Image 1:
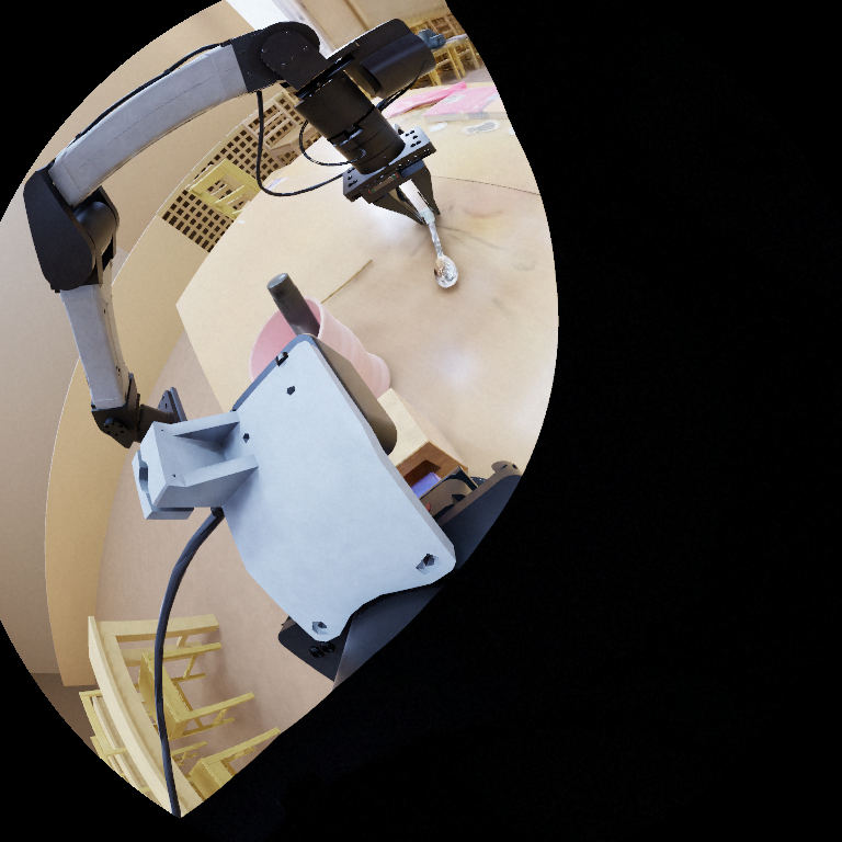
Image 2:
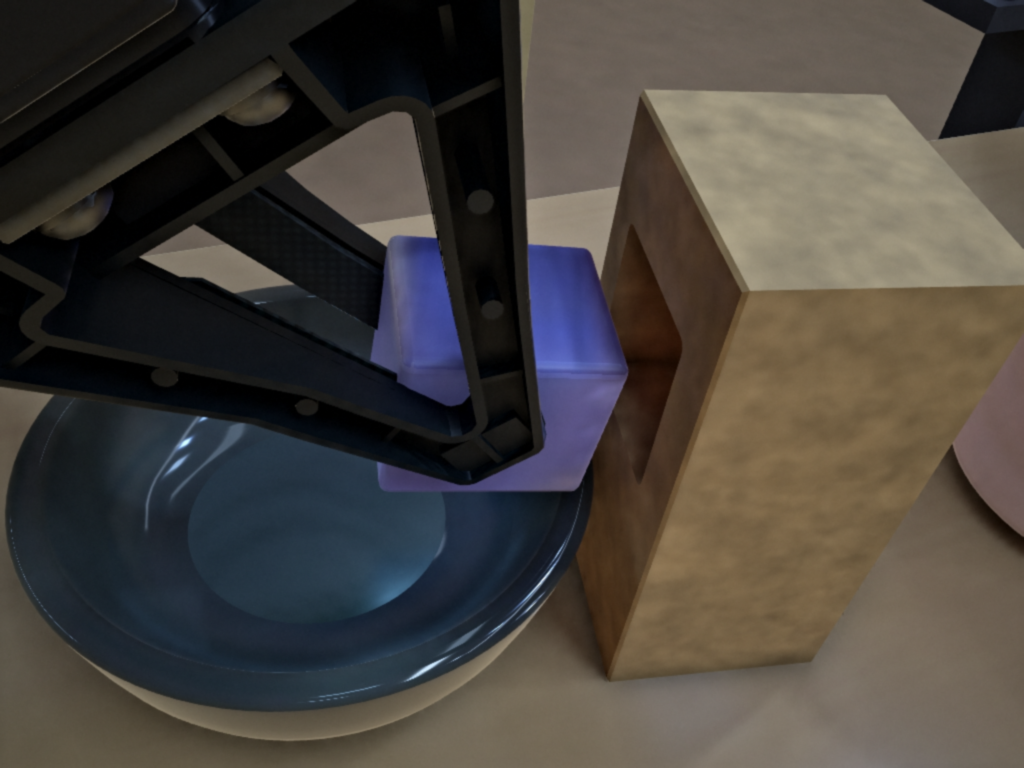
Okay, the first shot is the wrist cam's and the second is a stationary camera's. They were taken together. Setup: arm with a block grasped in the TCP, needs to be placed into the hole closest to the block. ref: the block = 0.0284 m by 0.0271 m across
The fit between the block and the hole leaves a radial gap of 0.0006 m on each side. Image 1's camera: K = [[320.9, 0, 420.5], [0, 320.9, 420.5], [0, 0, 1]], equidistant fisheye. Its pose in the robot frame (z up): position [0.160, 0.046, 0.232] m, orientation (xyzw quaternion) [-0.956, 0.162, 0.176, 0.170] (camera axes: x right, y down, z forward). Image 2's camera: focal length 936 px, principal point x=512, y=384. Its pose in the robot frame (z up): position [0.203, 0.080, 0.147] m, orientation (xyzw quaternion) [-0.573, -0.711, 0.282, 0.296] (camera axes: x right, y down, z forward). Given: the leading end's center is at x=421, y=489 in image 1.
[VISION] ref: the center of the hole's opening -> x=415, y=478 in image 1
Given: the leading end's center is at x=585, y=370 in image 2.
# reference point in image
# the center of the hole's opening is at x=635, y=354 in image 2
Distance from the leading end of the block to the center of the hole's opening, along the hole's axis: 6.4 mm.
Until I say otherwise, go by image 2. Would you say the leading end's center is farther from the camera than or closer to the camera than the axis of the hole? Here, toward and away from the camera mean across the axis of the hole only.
farther
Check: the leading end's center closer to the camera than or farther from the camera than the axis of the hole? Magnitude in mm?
5.3 mm farther
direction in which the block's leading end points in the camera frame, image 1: [-0.49, -0.68, 0.54]
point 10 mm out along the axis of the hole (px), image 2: x=571, y=357
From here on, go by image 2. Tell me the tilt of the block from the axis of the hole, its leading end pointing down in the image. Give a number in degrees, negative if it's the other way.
4
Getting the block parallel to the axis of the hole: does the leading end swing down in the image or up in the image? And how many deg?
4° up
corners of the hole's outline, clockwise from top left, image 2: x=631, y=219, x=684, y=345, x=639, y=489, x=598, y=362
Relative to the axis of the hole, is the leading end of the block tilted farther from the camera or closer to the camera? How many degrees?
4° farther
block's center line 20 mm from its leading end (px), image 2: x=460, y=366
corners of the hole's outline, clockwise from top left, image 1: x=386, y=489, x=425, y=459, x=442, y=467, x=407, y=494
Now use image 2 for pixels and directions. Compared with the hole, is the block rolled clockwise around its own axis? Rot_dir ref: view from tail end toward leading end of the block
yes
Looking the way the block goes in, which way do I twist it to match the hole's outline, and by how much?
Counterclockwise, 3°
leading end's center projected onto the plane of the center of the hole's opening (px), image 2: x=625, y=369
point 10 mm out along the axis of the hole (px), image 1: x=424, y=491
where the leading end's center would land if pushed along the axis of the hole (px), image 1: x=416, y=481
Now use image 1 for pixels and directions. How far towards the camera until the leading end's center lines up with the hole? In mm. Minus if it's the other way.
5.6
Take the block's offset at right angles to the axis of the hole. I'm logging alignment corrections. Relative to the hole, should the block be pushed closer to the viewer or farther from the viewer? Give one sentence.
It should be pushed closer to the viewer.
